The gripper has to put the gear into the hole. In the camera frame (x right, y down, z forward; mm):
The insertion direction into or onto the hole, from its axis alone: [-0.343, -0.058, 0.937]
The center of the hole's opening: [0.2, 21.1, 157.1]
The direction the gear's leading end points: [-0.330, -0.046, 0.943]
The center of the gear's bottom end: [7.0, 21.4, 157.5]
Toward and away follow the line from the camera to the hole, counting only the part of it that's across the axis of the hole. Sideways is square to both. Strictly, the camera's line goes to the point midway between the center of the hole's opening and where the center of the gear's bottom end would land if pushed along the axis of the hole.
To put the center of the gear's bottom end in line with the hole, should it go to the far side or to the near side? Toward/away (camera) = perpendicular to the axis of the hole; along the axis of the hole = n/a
Near side
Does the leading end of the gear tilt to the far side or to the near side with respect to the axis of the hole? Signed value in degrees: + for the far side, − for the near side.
1
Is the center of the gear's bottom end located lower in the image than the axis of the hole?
No
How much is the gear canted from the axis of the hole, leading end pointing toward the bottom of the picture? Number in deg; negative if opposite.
0
